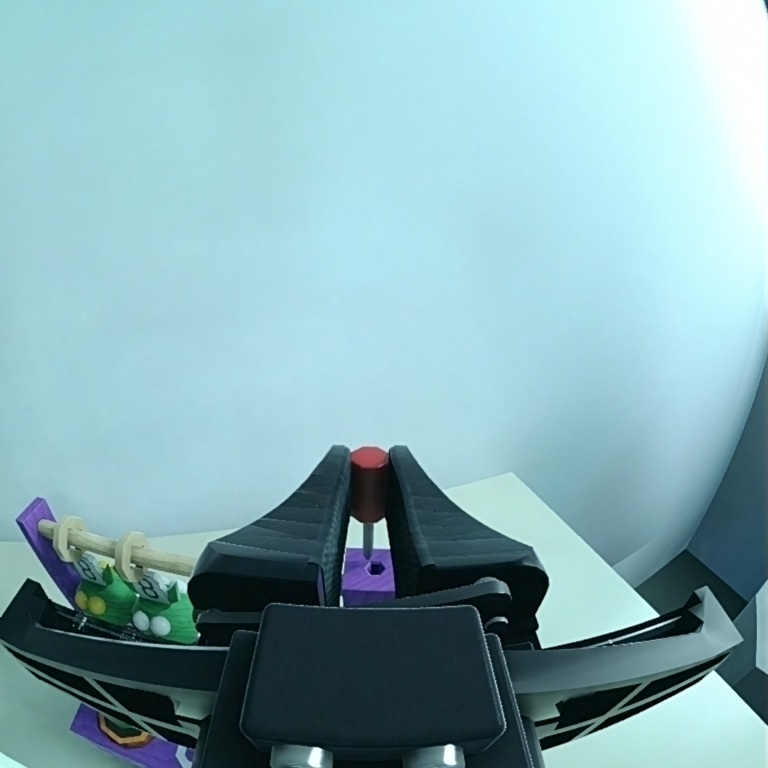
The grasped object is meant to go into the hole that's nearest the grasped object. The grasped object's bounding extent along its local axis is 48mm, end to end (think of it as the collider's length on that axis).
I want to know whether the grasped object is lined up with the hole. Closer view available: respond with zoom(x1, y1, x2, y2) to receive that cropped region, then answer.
zoom(310, 490, 420, 600)
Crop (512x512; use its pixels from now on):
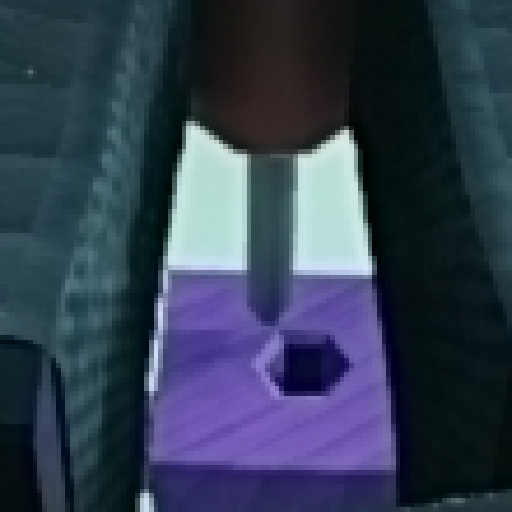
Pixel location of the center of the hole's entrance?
(301, 364)
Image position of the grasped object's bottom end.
(269, 317)
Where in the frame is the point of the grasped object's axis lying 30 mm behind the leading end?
(273, 44)
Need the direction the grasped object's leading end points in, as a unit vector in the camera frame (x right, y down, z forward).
[-0.04, 0.93, 0.37]
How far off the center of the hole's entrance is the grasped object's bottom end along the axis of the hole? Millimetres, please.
2.7 mm
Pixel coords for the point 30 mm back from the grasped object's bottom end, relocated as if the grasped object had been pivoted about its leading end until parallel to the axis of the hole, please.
(266, 49)
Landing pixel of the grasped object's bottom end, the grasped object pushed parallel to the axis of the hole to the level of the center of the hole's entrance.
(269, 338)
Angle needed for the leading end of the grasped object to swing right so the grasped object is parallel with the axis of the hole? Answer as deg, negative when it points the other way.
1
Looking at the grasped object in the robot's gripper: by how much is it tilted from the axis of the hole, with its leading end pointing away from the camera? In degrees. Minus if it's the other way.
-1
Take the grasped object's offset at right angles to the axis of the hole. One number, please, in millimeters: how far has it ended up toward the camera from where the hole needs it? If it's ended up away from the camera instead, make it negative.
-2.9 mm
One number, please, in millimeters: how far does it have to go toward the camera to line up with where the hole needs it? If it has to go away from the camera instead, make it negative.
+2.9 mm
